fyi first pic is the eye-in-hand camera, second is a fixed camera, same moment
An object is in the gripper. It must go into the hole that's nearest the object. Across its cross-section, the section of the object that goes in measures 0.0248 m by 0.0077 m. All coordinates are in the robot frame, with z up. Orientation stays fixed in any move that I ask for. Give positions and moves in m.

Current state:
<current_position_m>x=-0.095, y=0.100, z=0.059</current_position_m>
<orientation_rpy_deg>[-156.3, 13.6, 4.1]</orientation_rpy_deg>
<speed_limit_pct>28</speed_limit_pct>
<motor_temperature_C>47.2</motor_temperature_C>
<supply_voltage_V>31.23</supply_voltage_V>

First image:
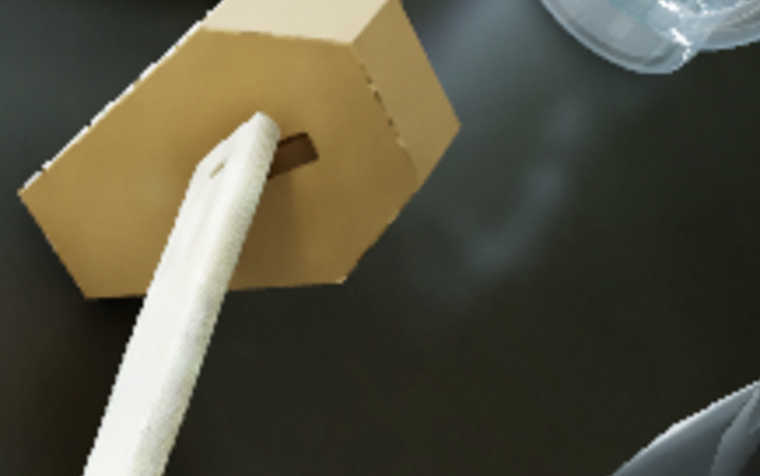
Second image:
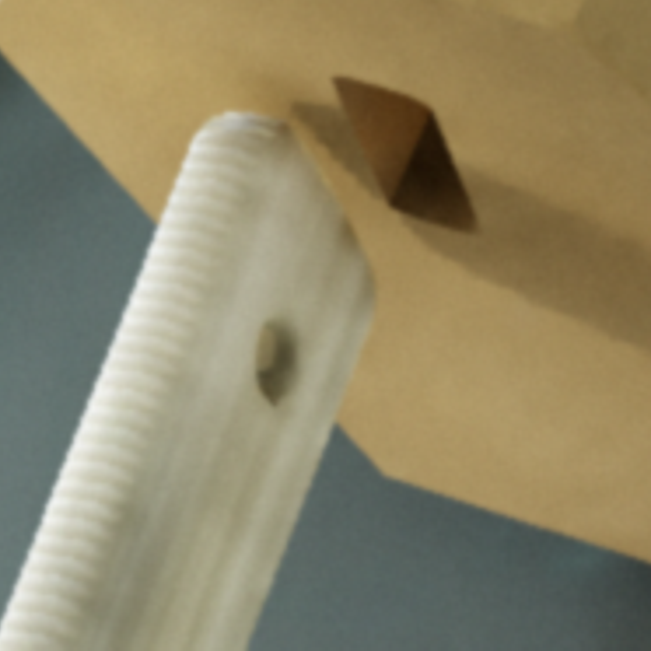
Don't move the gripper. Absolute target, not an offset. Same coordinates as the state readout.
x=-0.095, y=0.100, z=0.059
